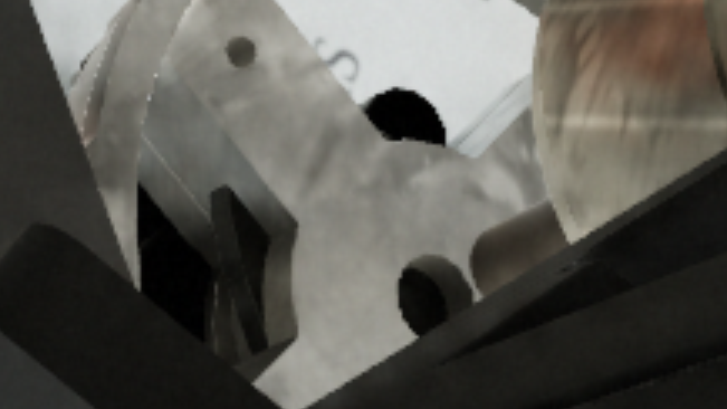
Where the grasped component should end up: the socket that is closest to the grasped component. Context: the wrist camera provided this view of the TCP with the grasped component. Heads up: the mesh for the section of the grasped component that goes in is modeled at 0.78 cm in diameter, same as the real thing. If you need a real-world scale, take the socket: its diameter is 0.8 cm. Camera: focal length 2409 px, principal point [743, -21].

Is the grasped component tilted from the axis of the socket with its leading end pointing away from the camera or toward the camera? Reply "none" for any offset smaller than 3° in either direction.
Away
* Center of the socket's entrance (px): [436, 299]
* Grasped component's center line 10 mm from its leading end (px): [566, 238]
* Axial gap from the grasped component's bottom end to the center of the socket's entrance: 6.5 mm
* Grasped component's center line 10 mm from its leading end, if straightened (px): [577, 237]
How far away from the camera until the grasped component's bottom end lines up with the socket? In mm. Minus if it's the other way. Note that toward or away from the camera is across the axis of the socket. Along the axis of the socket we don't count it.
-3.7
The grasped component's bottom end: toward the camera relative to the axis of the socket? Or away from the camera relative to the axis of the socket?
Away
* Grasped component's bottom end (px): [508, 267]
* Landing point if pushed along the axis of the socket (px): [466, 286]
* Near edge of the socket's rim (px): [402, 314]
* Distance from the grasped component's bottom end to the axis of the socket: 3.7 mm
